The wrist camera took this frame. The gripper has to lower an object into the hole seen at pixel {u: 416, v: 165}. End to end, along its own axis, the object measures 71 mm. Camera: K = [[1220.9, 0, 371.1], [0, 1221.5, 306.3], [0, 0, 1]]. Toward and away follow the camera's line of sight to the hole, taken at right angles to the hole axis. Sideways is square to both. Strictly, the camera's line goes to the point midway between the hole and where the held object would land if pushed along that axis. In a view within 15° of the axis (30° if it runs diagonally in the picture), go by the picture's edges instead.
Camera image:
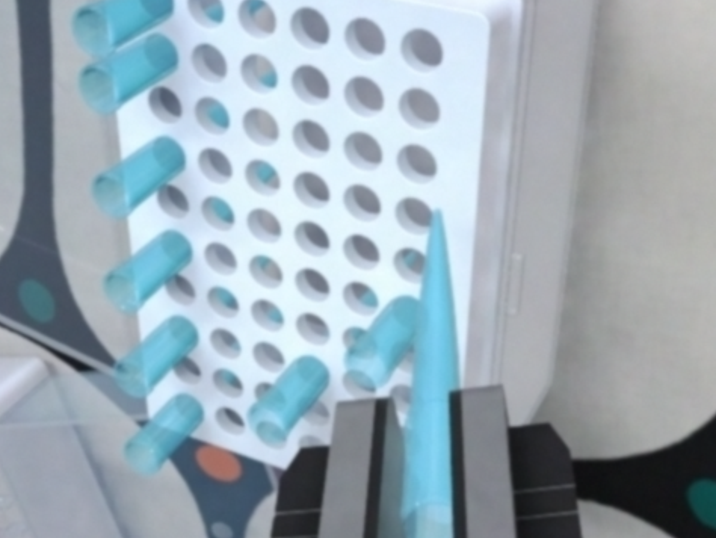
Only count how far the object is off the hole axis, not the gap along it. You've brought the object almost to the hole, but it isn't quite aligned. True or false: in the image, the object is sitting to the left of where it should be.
False
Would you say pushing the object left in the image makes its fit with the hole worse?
No
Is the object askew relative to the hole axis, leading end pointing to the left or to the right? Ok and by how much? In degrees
left, 21.3 degrees
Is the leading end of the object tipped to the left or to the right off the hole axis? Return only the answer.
left
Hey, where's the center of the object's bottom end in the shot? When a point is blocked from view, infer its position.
[437, 211]
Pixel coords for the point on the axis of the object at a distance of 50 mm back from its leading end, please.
[435, 411]
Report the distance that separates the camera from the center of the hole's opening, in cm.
21.7 cm
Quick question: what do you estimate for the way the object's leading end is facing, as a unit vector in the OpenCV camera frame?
[0.05, -0.61, 0.79]
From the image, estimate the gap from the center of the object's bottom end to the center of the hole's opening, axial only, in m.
0.009 m
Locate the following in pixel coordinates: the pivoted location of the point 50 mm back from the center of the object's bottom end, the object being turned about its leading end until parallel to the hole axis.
[293, 367]
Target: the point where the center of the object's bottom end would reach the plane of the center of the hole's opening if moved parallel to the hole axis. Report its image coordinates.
[458, 188]
